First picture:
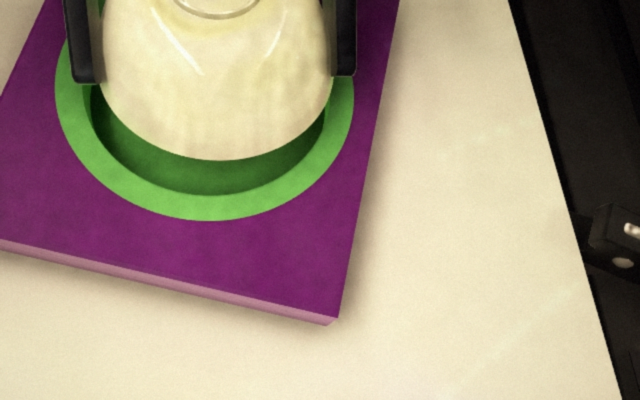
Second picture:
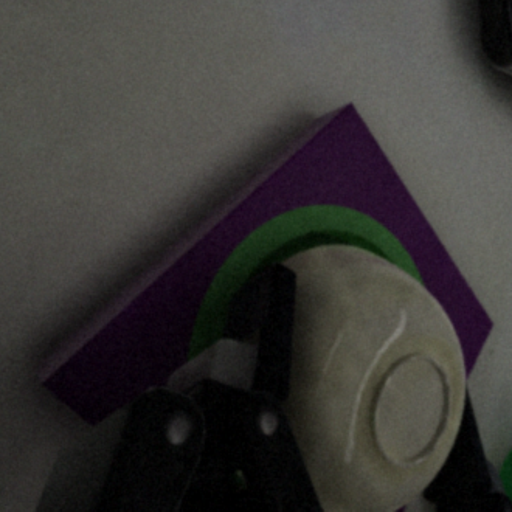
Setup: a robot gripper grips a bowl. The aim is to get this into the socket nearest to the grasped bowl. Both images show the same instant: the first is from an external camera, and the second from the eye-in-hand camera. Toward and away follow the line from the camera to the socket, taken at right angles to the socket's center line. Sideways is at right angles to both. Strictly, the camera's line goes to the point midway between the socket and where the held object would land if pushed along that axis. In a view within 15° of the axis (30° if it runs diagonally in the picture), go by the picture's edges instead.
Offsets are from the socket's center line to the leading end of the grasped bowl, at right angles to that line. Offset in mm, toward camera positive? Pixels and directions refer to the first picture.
-5.5 mm

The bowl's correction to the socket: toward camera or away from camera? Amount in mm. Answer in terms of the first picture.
Toward camera, 5.5 mm.

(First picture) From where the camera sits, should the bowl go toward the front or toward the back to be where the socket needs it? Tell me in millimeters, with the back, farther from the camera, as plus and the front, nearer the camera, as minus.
-5.5 mm

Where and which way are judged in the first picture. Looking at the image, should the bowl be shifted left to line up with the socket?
Yes

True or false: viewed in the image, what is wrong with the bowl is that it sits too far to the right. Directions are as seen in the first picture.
True

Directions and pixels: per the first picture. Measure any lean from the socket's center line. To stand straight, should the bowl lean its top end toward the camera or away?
toward

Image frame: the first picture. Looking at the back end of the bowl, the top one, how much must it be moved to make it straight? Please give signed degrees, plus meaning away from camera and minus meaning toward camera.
-6°
